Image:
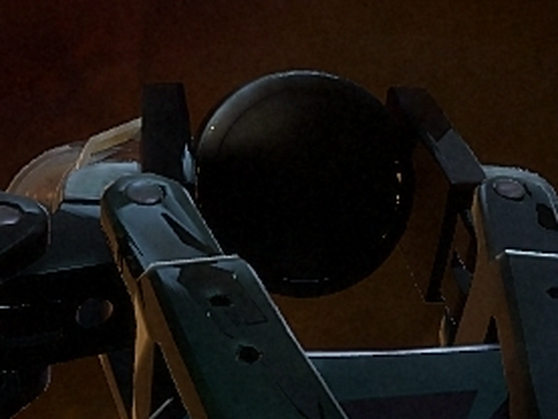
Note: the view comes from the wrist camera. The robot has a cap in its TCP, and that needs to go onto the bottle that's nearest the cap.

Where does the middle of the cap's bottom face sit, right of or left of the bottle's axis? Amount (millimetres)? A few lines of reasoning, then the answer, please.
Leading end at (286, 175), bottle at (144, 191)
Gap along the axis ≈ 28.4 mm
Pushed straight on, it lands at (240, 200)
Its miss has a component of 96.1 px right
Scale that way ≈ 4.95 px/mm
Offset = 96.1 / 4.95 = 19.4 mm
Answer: 19.4 mm right

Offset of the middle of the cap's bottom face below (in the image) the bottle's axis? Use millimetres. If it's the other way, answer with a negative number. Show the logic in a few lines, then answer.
Leading end at (286, 175), bottle at (144, 191)
Gap along the axis ≈ 28.4 mm
Pushed straight on, it lands at (240, 200)
Its miss has a component of 7.6 px down in the image
Scale that way ≈ 5.01 px/mm
Offset = 7.6 / 5.01 = 1.5 mm
Answer: 1.5

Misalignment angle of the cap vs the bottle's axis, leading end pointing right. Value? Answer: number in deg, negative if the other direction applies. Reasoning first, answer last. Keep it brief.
Leading end at (286, 175)
10 mm back along its center line: (298, 181)
If it were straight, that would be at (305, 165)
The difference has a component of 7.2 px left
At about 5.83 px/mm, that's 7.2 / 5.83 = 1.2 mm
Its tail end leans asin(1.2 / 10) = 7° that way, so its leading end points right
Answer: 7

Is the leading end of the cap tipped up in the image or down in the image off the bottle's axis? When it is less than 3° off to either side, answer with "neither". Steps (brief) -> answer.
Leading end at (286, 175)
10 mm back along its center line: (298, 181)
If it were straight, that would be at (305, 165)
The difference has a component of 15.5 px down in the image
At about 6.13 px/mm, that's 15.5 / 6.13 = 2.5 mm
Its tail end leans asin(2.5 / 10) = 14° that way, so its leading end points up in the image
Answer: Up
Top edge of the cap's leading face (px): (286, 72)
